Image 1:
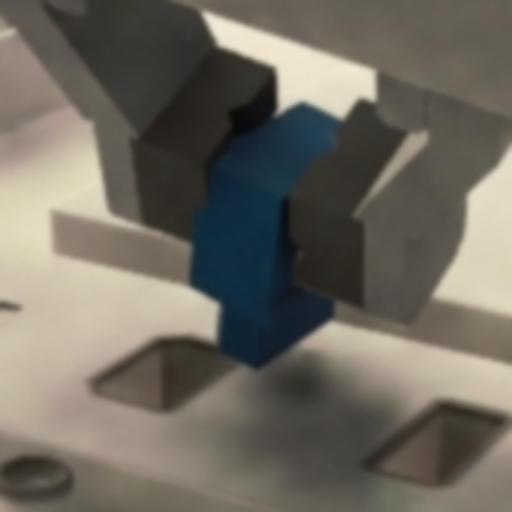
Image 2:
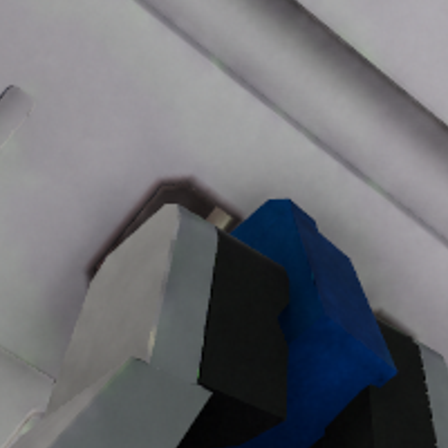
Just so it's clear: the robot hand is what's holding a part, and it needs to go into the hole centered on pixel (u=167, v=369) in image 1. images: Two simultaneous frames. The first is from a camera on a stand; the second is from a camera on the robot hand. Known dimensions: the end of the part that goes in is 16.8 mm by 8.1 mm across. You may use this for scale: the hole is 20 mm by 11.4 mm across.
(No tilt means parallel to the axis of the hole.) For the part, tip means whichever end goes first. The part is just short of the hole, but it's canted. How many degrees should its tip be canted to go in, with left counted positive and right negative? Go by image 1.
-4°

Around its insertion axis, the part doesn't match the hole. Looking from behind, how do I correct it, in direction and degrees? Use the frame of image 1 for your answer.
Counter-clockwise by 7°

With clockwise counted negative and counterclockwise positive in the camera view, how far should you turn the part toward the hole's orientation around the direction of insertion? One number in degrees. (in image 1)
+7°

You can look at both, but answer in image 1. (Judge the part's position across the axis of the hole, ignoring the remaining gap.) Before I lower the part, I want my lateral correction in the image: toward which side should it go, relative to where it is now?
The left.

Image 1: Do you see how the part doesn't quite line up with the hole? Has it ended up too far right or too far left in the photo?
It's ended up too far right.

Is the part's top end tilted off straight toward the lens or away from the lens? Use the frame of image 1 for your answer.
Toward the lens, 10 degrees.

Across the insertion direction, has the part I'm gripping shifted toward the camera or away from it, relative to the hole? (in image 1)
It has shifted away from the camera.

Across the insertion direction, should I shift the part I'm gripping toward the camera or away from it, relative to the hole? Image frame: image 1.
I should shift it toward the camera.

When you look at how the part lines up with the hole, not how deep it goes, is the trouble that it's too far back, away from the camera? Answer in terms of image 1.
Yes
